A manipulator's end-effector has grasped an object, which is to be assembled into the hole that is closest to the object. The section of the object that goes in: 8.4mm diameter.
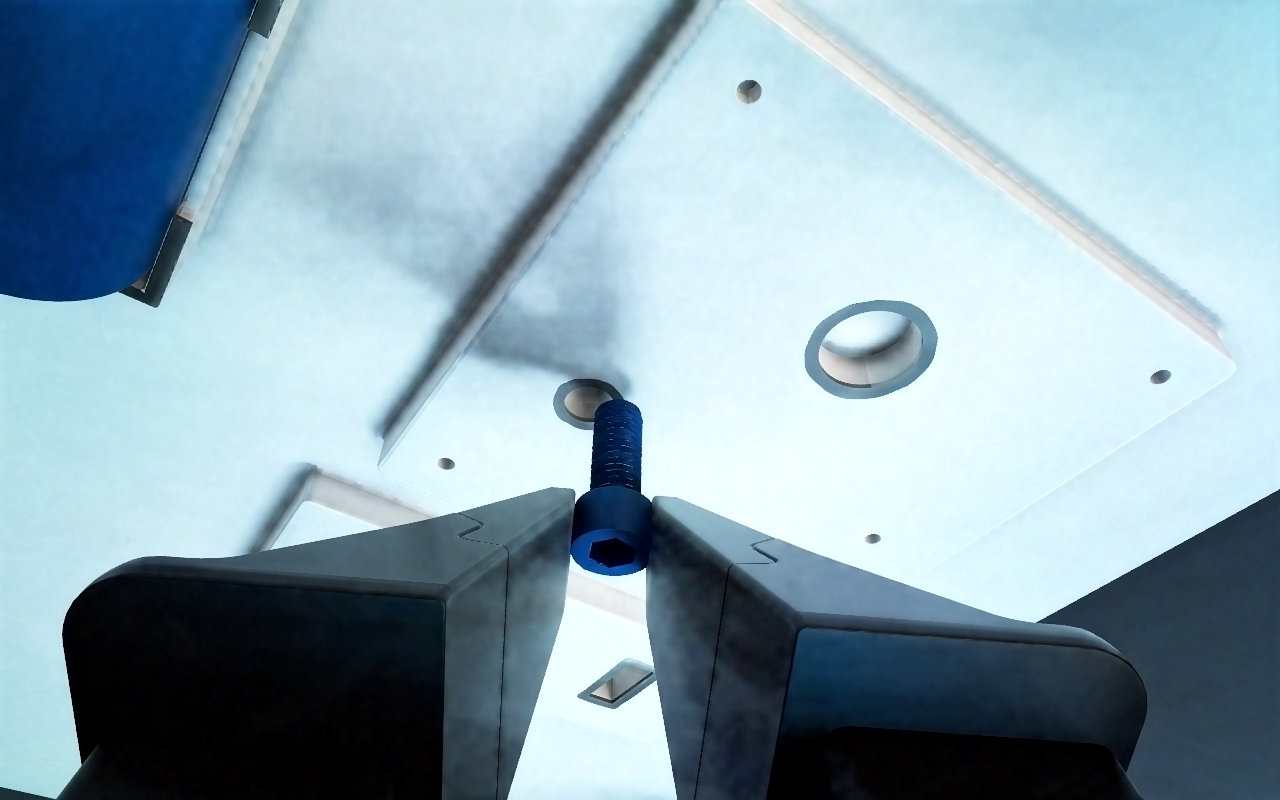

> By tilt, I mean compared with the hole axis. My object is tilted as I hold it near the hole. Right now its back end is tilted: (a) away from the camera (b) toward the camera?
a
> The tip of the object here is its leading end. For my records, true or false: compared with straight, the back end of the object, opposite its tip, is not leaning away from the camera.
False
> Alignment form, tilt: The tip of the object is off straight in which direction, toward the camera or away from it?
The tip is off straight by 2° toward the camera.
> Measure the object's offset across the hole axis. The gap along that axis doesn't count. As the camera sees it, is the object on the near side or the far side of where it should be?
the near side
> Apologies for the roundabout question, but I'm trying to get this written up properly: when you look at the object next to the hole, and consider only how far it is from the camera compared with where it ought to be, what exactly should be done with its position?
Move it farther from the camera
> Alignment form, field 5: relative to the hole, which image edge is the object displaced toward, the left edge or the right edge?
Right edge
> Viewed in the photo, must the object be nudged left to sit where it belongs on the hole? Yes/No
Yes
